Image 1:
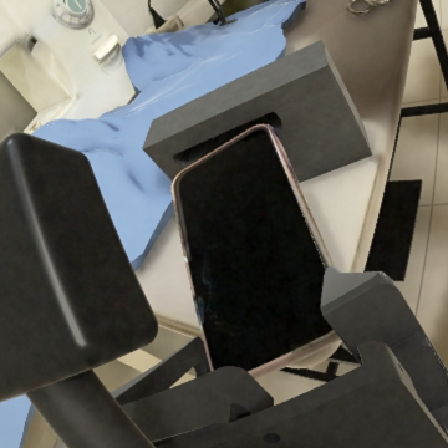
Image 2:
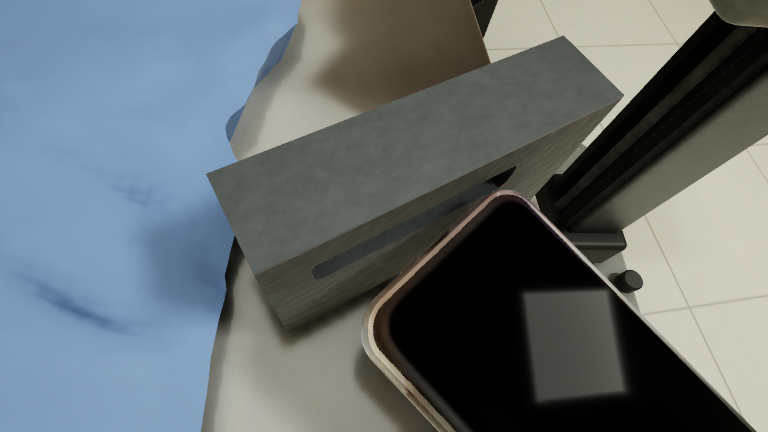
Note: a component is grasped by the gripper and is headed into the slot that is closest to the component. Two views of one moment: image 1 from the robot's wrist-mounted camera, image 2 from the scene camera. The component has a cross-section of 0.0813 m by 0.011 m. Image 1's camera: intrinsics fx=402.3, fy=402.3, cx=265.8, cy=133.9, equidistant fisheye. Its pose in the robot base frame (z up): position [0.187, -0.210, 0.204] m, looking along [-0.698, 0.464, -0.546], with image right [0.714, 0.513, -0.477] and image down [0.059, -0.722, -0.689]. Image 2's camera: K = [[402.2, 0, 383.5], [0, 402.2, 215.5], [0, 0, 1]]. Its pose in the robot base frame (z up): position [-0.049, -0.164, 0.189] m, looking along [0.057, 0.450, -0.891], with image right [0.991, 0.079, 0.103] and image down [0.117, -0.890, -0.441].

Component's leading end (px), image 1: (220, 151)
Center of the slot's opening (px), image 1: (225, 142)
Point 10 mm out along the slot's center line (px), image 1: (224, 151)
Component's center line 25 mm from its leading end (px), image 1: (227, 176)
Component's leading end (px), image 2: (430, 245)
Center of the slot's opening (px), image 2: (420, 220)
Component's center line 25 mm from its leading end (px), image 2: (481, 299)
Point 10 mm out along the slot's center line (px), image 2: (436, 243)
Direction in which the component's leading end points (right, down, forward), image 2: [-0.68, -0.72, 0.14]
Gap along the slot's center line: 9.8 mm
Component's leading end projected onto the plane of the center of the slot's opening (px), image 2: (415, 222)
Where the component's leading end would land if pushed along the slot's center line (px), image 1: (221, 142)
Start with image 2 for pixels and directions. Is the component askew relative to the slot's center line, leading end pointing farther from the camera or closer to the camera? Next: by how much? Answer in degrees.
12° closer
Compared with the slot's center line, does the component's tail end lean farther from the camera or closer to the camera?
Farther
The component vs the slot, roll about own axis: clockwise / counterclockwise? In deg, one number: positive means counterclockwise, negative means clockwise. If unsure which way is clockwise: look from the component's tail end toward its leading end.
0
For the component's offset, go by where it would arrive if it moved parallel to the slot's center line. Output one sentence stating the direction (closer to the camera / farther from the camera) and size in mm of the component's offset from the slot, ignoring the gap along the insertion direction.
The component is 2.0 mm closer to the camera.
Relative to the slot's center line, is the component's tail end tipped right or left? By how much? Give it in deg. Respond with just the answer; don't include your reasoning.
10° right
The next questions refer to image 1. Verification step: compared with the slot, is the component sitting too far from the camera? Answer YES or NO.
YES
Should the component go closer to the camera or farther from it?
Closer
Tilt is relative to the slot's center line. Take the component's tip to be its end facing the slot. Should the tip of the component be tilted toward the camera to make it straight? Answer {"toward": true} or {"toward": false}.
{"toward": true}
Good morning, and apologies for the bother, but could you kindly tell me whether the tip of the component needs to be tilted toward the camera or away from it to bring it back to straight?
Toward
